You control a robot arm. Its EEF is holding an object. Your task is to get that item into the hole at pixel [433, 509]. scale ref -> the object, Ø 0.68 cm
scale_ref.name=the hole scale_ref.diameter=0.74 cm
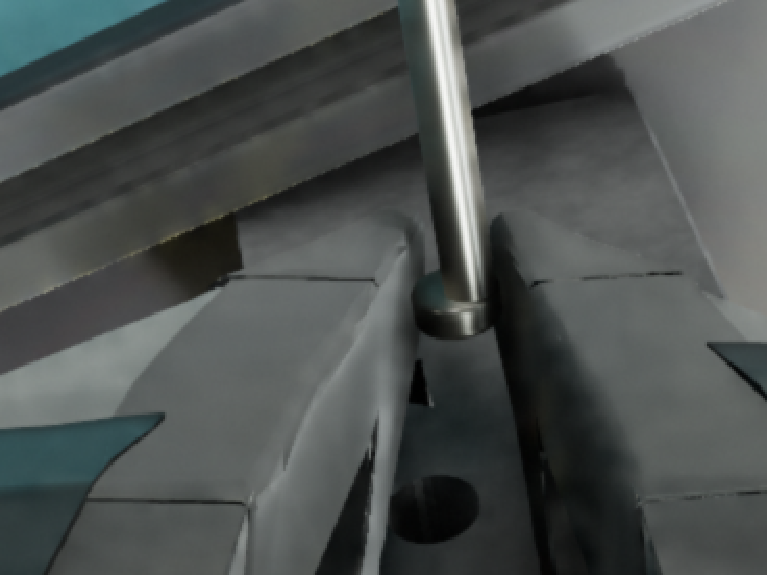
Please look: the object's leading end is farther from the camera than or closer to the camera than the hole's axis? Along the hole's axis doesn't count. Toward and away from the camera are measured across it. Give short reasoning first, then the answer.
Leading end at x=459, y=318, hole at x=433, y=509
Gap along the axis ≈ 14.3 mm
Pushed straight in, it lands at x=481, y=457
Its miss has a component of 41.9 px farther from the camera
Scale that way ≈ 8.81 px/mm
Offset = 41.9 / 8.81 = 4.8 mm
Answer: farther

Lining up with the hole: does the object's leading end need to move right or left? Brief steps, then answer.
Leading end at x=459, y=318, hole at x=433, y=509
Gap along the axis ≈ 14.3 mm
Pushed straight in, it lands at x=481, y=457
Its miss has a component of 56.3 px right
Scale that way ≈ 12.71 px/mm
Offset = 56.3 / 12.71 = 4.4 mm
Answer: left

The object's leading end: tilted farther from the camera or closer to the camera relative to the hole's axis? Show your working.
Leading end at x=459, y=318
20 mm back along its center line: x=422, y=85
If it were straight, that would be at x=425, y=101
The difference has a component of 18.6 px farther from the camera
At about 7.45 px/mm, that's 18.6 / 7.45 = 2.5 mm
Its rear end leans asin(2.5 / 20) = 7° that way, so its leading end points closer to the camera
Answer: closer

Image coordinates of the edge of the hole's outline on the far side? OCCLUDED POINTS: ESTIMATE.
x=428, y=476

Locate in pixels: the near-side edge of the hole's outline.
x=438, y=542

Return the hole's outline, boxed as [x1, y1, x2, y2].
[385, 475, 480, 543]

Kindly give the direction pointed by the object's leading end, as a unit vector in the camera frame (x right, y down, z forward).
[0.11, 0.91, 0.40]

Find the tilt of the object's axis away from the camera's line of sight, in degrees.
58 deg

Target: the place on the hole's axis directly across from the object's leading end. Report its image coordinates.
x=408, y=368
